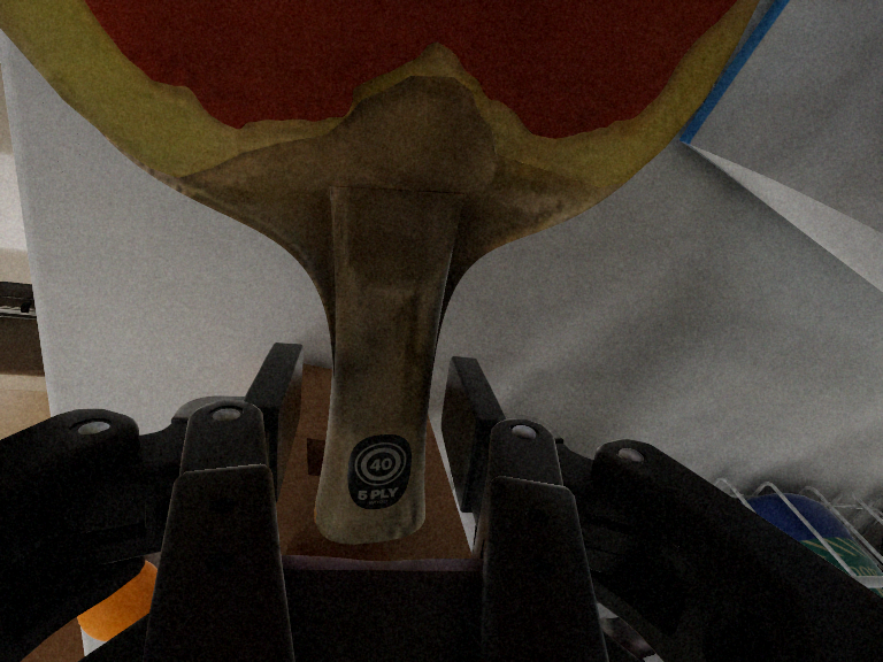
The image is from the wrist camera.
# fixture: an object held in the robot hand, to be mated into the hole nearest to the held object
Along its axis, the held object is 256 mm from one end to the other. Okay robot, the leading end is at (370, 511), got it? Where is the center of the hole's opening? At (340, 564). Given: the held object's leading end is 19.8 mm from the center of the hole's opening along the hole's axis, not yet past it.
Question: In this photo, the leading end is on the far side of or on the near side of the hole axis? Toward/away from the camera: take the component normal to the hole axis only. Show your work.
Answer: Leading end at (370, 511), hole at (340, 564)
Gap along the axis ≈ 19.8 mm
Pushed straight in, it lands at (349, 552)
Its miss has a component of 15.2 px to the far side
Scale that way ≈ 2.63 px/mm
Offset = 15.2 / 2.63 = 5.8 mm
Answer: far side

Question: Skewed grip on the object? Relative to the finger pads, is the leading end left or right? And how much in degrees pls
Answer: 0°

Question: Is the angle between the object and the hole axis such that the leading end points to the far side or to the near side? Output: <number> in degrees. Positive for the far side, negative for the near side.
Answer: +5

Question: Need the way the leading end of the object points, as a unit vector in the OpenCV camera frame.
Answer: [-0.15, 0.87, 0.48]

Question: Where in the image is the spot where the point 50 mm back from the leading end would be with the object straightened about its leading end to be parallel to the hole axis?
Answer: (434, 389)
